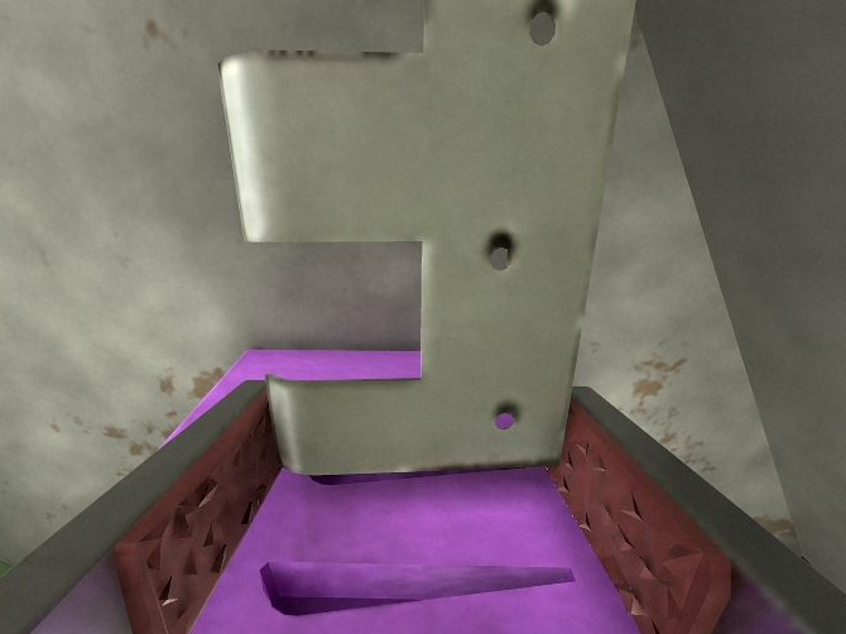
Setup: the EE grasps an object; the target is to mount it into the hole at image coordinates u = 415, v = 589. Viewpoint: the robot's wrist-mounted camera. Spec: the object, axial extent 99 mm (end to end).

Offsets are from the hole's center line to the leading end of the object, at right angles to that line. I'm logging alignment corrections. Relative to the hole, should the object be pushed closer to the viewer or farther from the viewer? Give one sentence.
It should be pushed closer to the viewer.
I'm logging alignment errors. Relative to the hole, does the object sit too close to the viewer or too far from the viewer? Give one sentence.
It sits too far from the viewer.
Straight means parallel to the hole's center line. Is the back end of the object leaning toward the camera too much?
No
